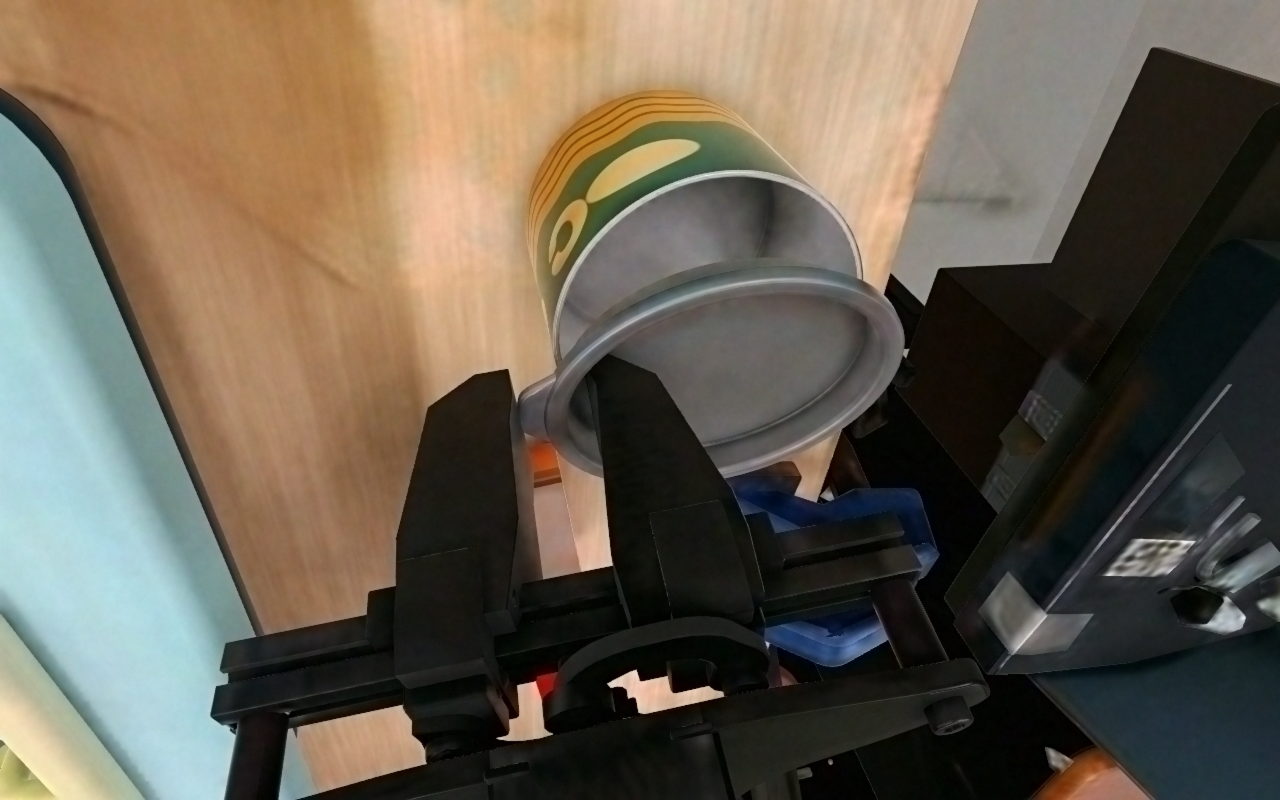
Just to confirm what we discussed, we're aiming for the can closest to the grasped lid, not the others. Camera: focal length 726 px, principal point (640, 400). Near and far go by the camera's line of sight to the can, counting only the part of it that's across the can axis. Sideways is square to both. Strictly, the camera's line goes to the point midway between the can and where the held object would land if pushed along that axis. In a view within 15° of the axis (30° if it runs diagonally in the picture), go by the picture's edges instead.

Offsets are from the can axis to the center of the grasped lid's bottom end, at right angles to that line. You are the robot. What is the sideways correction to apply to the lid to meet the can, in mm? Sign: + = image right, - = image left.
+3.1 mm

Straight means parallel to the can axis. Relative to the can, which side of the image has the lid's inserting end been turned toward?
Right

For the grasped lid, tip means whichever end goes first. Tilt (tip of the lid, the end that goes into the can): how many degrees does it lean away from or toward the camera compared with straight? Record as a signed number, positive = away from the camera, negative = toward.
-16°
